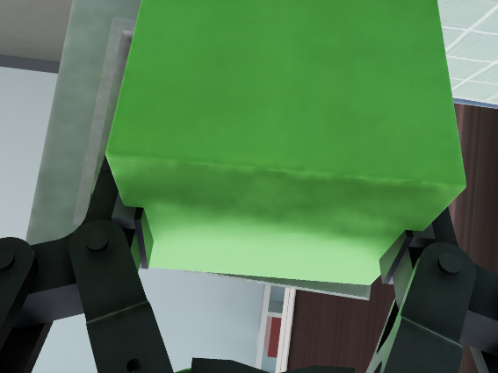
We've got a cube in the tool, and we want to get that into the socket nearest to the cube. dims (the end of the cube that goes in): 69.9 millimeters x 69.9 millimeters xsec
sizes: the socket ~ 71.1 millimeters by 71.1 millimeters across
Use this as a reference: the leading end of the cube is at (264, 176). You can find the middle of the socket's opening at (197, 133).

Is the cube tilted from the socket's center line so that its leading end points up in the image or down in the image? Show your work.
Leading end at (264, 176)
50 mm back along its center line: (282, 90)
If it were straight, that would be at (268, 160)
The difference has a component of 72.6 px up in the image
At about 3.93 px/mm, that's 72.6 / 3.93 = 18.5 mm
Its back end leans asin(18.5 / 50) = 22° that way, so its leading end points down in the image
So: Down
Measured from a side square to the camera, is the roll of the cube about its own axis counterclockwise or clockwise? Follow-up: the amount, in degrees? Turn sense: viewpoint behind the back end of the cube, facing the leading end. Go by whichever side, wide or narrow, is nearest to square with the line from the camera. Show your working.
Across its leading end, its midline runs from (161, 167) to (367, 185)
Square to the camera, that would run from (164, 156) to (366, 197)
So it's rolled about 7° counterclockwise
So: Counterclockwise, 7°
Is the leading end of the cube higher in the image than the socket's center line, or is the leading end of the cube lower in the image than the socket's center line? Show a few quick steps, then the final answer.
Leading end at (264, 176), socket at (197, 133)
Gap along the axis ≈ 17.2 mm
Pushed straight in, it lands at (264, 180)
Its miss has a component of 46.4 px down in the image
Scale that way ≈ 2.66 px/mm
Offset = 46.4 / 2.66 = 17.4 mm
So: Lower
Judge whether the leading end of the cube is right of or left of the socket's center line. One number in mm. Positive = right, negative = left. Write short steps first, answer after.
Leading end at (264, 176), socket at (197, 133)
Gap along the axis ≈ 17.2 mm
Pushed straight in, it lands at (264, 180)
Its miss has a component of 66.8 px right
Scale that way ≈ 2.68 px/mm
Offset = 66.8 / 2.68 = 24.9 mm
So: 24.9
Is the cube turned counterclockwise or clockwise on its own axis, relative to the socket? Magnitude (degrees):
Counterclockwise, 4°
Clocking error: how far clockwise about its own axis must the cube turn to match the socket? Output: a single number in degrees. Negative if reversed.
4
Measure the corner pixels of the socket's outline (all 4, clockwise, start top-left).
(121, 29), (304, 56), (277, 242), (87, 213)
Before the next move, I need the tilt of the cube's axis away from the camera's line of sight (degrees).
27°
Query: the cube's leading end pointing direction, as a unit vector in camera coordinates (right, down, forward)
[-0.06, 0.47, 0.88]
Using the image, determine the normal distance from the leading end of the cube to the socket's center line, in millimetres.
30.4 mm
